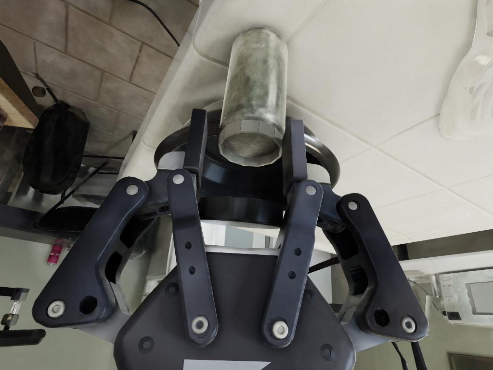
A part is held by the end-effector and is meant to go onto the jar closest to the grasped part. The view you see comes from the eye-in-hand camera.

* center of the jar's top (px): [250, 150]
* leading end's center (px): [240, 203]
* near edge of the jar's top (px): [252, 131]
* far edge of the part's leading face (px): [240, 208]
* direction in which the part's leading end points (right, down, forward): [0.09, -0.98, 0.20]
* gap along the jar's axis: 37.0 mm
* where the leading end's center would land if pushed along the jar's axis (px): [246, 144]

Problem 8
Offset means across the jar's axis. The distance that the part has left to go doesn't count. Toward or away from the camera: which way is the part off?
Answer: Toward the camera

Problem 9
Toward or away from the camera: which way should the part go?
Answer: Away from the camera

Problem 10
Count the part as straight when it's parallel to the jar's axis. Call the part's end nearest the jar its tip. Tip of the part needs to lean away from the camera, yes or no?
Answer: Yes

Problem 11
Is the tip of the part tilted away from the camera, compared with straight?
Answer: No
